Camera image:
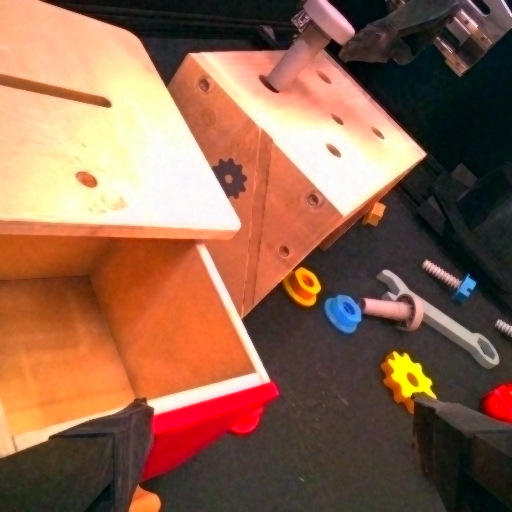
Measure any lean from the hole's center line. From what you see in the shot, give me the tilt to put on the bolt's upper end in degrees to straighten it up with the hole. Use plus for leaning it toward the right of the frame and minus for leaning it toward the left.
-3°

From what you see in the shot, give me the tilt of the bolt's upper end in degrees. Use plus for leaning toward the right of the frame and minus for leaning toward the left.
3°

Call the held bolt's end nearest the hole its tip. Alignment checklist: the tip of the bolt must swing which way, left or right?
right

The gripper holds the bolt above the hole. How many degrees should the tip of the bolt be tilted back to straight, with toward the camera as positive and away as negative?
-5°

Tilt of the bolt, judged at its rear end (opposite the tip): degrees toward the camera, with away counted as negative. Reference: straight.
-5°

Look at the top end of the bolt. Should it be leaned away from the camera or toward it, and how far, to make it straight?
Toward the camera, 5 degrees

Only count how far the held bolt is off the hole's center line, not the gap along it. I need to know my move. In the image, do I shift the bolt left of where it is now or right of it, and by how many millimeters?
Left of it, 3 mm

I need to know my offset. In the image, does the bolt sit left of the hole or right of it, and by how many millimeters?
Right of it, 3 mm
